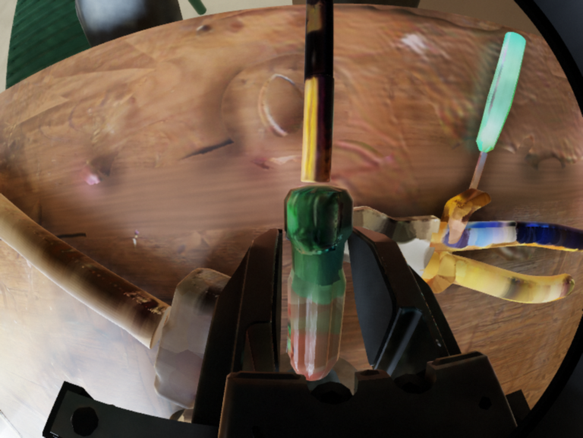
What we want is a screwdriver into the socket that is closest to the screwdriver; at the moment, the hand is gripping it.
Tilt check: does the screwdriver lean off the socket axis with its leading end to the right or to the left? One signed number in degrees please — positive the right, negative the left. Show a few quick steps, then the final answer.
Leading end at [312, 370]
50 mm back along its center line: [318, 273]
If it were straight, that would be at [325, 273]
The difference has a component of 7.1 px to the left
At about 2.61 px/mm, that's 7.1 / 2.61 = 2.7 mm
Its tail end leans asin(2.7 / 50) = 3° that way, so its leading end points to the right
So: 3
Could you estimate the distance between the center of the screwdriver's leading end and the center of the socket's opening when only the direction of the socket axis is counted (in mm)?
7.0 mm
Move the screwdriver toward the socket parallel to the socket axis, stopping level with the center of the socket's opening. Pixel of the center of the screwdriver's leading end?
[310, 380]
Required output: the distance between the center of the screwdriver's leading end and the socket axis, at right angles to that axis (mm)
0.8 mm
